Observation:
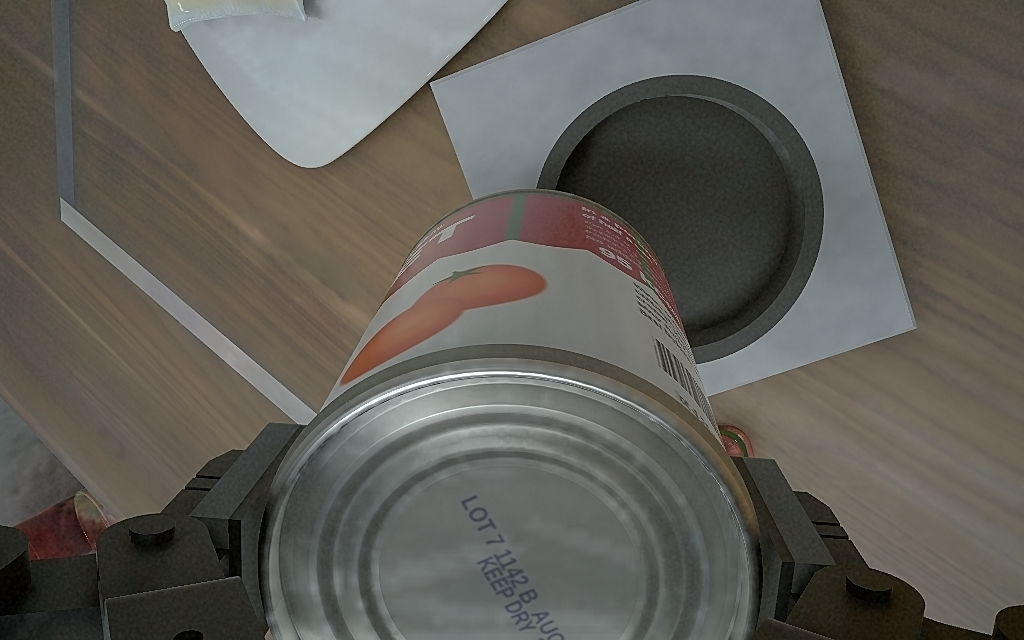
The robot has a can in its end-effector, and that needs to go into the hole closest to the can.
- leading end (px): (531, 329)
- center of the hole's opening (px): (676, 224)
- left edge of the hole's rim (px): (548, 223)
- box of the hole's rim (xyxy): [551, 94, 805, 348]
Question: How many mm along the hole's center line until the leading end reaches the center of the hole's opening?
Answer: Unclear when looking along the axis: about 26 to 53 mm. A look from the side would help.
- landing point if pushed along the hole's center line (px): (540, 296)
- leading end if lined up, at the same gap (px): (695, 244)
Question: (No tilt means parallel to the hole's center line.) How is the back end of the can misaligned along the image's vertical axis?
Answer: Tilted down
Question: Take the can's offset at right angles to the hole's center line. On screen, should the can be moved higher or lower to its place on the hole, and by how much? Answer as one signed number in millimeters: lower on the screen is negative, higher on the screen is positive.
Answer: +20 mm
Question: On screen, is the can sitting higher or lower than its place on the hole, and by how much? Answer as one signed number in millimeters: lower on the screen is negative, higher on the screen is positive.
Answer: -20 mm
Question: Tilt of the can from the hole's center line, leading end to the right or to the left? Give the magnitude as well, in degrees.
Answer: left, 1°
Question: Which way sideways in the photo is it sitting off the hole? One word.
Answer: left
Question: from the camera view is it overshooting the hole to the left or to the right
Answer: to the left
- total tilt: 8°
